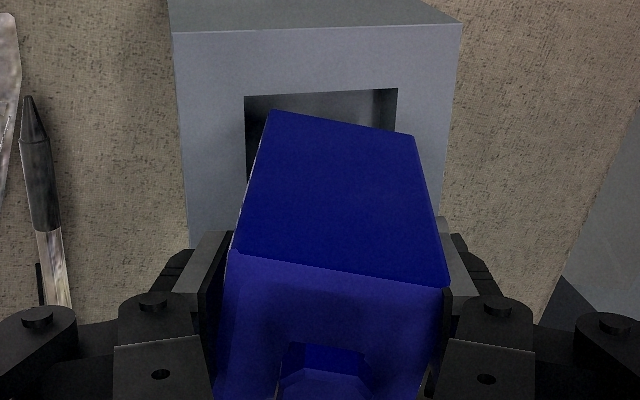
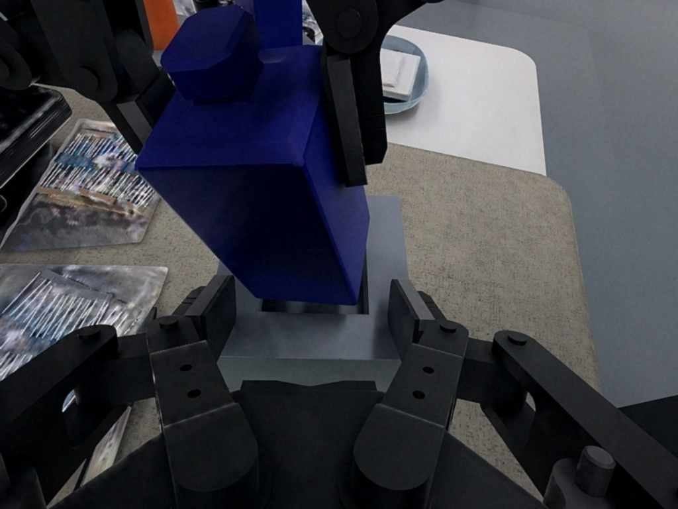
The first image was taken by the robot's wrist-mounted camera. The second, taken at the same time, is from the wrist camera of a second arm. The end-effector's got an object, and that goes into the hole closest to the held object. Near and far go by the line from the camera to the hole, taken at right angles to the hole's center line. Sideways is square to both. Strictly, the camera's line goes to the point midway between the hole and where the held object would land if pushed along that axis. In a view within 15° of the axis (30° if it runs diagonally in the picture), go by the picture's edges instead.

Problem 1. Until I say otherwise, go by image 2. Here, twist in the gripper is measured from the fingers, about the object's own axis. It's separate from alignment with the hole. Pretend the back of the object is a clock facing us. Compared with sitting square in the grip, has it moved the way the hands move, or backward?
It has moved the way the hands move, 11°.

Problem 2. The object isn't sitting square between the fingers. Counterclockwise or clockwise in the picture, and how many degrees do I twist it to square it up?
Counterclockwise, 11°

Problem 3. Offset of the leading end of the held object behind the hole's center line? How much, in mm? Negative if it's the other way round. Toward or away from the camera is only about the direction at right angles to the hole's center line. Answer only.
-2

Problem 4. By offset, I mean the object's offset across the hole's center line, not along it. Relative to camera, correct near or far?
Far

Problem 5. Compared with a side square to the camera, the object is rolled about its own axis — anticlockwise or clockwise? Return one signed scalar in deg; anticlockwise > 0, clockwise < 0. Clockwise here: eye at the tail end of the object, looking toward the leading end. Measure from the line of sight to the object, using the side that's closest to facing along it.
-34

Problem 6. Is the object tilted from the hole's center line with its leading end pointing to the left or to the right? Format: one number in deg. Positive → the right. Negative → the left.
15

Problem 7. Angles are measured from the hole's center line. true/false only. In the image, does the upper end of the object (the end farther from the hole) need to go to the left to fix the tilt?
false

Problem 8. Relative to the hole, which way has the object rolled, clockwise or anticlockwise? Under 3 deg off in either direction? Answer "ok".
Clockwise

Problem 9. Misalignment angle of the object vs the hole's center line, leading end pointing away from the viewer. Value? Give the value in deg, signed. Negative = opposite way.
0
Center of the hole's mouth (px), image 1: (321, 163)
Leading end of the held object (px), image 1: (328, 185)
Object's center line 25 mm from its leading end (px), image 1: (327, 226)
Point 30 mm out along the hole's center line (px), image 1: (345, 207)
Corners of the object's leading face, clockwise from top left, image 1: (269, 106), (415, 134), (381, 256), (249, 232)
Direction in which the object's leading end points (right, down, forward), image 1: [0.03, -0.47, 0.88]
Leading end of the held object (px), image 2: (314, 256)
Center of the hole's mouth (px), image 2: (314, 264)
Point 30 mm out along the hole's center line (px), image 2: (315, 226)
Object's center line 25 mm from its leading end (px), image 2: (298, 222)
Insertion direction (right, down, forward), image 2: [-0.07, 0.52, 0.85]
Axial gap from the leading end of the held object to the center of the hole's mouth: 11 mm
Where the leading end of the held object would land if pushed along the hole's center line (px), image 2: (314, 268)
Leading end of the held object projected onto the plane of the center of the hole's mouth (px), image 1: (320, 170)

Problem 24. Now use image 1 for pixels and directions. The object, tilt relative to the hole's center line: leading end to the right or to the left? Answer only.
Right

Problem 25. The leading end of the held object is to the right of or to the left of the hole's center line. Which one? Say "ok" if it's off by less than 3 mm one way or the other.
ok

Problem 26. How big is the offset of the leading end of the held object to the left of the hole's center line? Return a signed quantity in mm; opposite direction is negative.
1

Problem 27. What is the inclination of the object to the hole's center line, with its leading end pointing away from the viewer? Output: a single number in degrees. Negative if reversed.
7

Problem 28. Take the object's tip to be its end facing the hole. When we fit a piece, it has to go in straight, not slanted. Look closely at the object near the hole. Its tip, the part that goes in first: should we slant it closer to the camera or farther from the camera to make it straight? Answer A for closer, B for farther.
A
